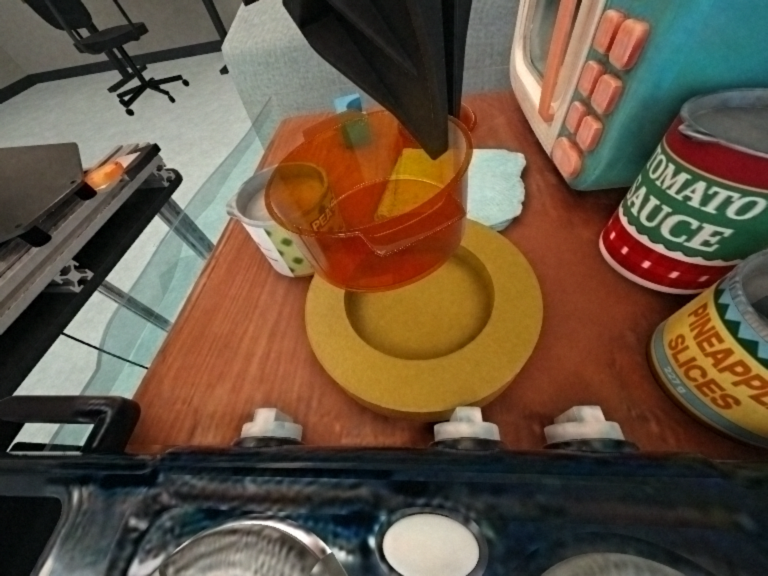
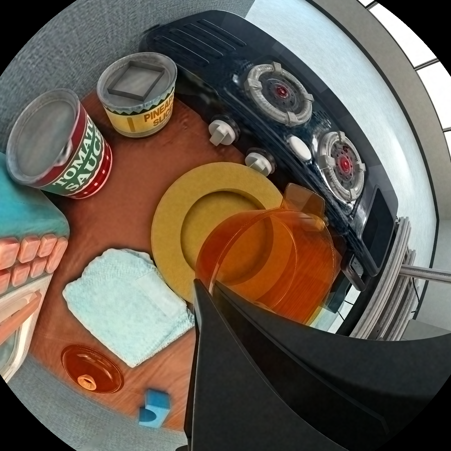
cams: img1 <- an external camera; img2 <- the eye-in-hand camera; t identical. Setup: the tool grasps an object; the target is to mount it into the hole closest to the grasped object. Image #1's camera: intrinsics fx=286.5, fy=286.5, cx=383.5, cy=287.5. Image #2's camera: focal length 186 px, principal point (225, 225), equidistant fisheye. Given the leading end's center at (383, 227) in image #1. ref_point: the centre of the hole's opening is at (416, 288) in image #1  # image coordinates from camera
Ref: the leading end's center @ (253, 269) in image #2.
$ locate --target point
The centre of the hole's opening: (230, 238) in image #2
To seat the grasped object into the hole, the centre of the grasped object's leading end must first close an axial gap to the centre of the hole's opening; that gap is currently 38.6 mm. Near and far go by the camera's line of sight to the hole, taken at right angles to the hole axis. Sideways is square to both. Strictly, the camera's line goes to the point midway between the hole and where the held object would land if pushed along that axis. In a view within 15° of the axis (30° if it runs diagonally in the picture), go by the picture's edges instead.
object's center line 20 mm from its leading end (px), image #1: (373, 195)
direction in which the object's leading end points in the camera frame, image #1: [0.23, 0.58, 0.78]
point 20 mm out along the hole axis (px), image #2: (239, 240)
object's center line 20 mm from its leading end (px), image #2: (268, 278)
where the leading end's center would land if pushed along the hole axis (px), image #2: (234, 259)
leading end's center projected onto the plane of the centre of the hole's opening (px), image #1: (392, 272)
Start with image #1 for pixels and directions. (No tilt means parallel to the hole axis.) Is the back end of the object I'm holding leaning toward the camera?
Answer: No.
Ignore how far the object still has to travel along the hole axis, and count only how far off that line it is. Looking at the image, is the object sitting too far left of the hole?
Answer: Yes
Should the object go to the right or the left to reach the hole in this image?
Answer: The right
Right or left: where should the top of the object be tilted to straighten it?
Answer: right
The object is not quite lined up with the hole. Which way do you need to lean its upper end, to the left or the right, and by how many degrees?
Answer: To the right, 5°
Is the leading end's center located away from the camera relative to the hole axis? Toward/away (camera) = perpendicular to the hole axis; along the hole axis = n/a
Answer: yes
